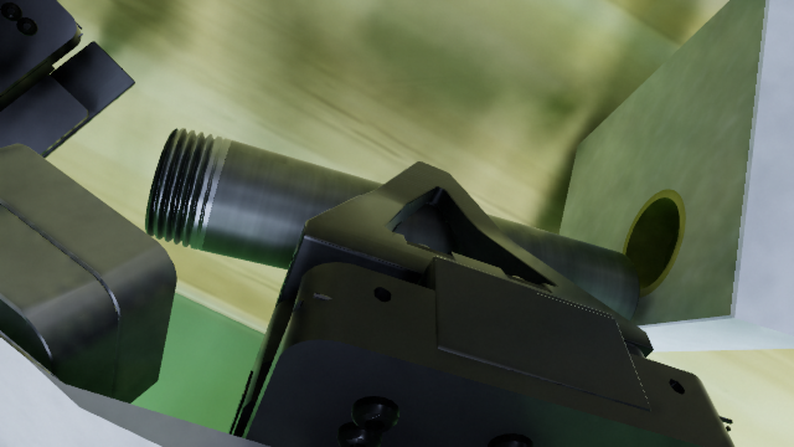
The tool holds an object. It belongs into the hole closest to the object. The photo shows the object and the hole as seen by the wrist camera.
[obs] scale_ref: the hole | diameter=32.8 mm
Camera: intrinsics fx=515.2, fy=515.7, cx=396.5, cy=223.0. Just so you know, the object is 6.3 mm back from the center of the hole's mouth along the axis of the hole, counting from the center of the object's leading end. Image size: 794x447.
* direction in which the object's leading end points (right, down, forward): [0.92, 0.25, 0.29]
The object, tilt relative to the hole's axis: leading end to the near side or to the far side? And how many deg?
far side, 17°
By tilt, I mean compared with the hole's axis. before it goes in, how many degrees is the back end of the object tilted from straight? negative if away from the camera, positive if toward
+17°
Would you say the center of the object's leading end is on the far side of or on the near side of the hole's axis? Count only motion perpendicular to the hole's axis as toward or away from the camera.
far side
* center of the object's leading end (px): (606, 295)
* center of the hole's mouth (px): (650, 243)
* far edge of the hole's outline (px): (629, 239)
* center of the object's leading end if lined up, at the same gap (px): (632, 237)
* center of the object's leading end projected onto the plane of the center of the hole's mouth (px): (623, 300)
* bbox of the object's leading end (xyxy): [576, 251, 641, 340]
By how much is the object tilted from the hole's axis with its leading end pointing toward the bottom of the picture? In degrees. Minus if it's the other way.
-1
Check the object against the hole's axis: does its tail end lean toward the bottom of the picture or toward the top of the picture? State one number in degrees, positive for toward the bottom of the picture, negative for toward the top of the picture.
1
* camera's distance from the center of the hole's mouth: 19.7 cm
